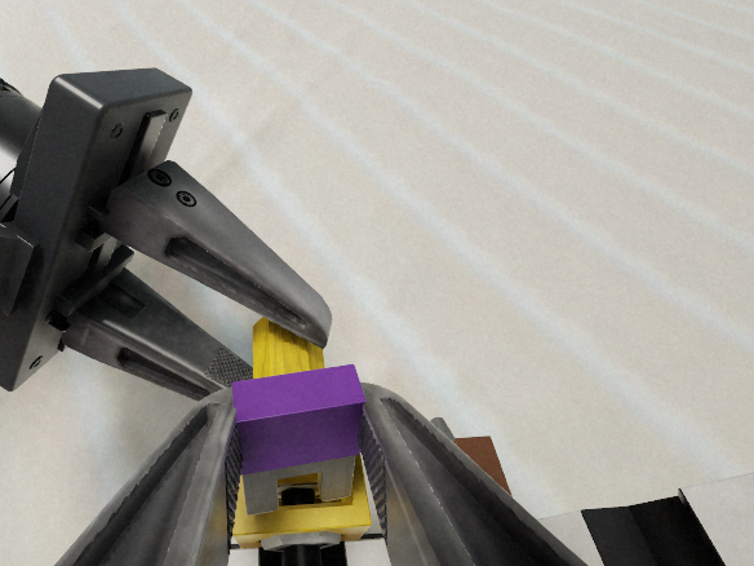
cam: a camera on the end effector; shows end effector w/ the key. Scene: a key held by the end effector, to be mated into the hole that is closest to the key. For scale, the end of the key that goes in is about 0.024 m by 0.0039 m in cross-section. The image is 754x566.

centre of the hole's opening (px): (299, 491)
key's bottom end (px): (298, 502)
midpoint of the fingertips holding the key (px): (298, 413)
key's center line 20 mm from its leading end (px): (298, 456)
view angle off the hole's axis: 9°

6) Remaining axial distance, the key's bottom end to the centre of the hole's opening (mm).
Can't tell exactly when looking along the axis: about 0 to 8 mm. A side view would settle it.
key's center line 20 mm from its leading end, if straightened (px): (299, 483)
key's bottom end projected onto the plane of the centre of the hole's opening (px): (298, 502)

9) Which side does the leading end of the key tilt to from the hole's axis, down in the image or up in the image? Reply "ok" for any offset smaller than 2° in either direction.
down

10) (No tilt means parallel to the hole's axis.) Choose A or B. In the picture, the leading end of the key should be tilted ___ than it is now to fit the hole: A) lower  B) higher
B

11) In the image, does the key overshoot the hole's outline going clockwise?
No.

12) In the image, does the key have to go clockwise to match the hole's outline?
Yes.

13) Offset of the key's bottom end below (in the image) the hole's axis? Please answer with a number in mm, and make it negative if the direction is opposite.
2.2

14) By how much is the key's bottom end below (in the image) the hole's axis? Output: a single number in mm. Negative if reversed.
2.2

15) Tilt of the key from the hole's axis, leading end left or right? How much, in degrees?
0°

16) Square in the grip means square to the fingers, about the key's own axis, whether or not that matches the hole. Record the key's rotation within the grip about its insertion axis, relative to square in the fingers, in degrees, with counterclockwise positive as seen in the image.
+8°

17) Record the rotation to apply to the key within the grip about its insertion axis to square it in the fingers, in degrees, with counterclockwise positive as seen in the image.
-8°
